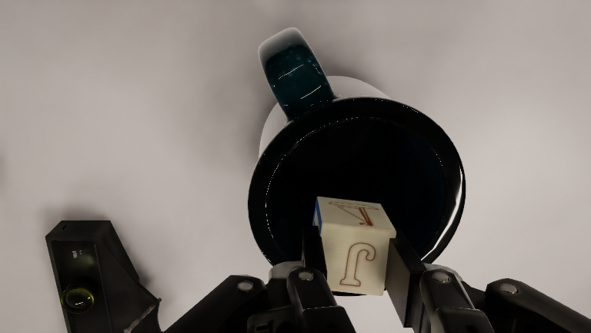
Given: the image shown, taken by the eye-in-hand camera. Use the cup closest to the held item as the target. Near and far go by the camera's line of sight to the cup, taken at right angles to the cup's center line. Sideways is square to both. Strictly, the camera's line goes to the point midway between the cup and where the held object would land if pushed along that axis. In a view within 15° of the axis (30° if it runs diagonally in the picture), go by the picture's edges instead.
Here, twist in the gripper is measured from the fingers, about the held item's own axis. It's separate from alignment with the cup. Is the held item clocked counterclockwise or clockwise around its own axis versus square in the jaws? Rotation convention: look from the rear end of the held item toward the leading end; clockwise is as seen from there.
Clockwise
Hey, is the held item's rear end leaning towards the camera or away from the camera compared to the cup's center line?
Towards
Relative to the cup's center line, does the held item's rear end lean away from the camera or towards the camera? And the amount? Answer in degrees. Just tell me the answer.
Towards, 5 deg
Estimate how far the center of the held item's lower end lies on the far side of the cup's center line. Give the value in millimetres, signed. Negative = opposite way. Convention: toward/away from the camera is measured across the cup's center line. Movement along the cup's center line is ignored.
4.8
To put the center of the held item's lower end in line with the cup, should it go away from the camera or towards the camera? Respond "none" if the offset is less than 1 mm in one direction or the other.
Towards
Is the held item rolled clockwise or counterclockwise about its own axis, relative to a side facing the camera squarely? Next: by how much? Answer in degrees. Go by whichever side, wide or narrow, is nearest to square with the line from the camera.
Clockwise, 25 deg
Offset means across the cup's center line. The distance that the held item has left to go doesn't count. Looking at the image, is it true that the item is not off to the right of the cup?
Yes
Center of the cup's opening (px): (358, 207)
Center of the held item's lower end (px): (343, 228)
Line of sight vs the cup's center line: 30 deg
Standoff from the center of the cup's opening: 5.2 mm
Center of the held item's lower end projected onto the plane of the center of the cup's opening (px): (341, 223)
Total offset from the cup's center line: 11.0 mm
